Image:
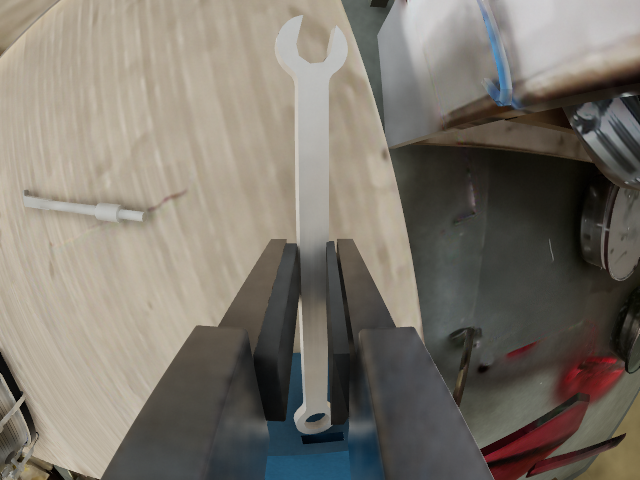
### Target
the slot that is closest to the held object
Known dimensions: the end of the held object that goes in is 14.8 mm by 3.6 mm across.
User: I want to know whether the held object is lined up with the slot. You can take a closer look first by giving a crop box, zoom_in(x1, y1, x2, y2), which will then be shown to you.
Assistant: zoom_in(260, 290, 450, 480)
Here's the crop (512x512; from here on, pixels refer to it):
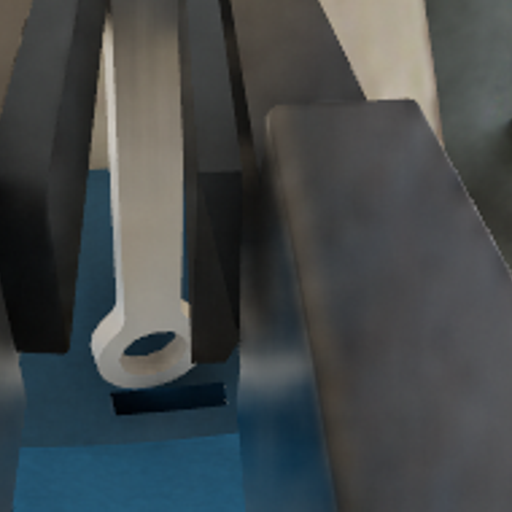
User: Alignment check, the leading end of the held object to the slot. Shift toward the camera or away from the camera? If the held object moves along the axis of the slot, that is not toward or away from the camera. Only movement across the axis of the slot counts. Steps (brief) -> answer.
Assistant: Leading end at (150, 376), slot at (167, 399)
Gap along the axis ≈ 1.4 mm
Pushed straight in, it lands at (151, 382)
Its miss has a component of 19.2 px away from the camera
Scale that way ≈ 5.34 px/mm
Offset = 19.2 / 5.34 = 3.6 mm
Final answer: Toward
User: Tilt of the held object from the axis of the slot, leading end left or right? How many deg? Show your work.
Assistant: Leading end at (150, 376)
50 mm back along its center line: (142, 74)
If it were straight, that would be at (95, 65)
The difference has a component of 44.7 px right
At about 9.76 px/mm, that's 44.7 / 9.76 = 4.6 mm
Its back end leans asin(4.6 / 50) = 5° that way, so its leading end points left
Final answer: 5 degrees left
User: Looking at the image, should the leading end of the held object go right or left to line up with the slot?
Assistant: Right
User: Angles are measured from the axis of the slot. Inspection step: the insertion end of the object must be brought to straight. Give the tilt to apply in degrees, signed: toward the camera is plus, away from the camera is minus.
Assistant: 4°
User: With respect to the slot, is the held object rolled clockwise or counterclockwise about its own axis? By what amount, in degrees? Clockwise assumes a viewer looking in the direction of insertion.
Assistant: 15 degrees counterclockwise
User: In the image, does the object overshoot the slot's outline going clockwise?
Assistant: No.
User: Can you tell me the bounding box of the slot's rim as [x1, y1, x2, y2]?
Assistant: [109, 381, 227, 416]
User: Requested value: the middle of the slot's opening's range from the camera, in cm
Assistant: 11.2 cm
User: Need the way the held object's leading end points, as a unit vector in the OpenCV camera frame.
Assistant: [0.01, 0.96, 0.27]
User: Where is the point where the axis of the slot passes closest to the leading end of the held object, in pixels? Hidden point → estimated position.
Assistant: (166, 393)
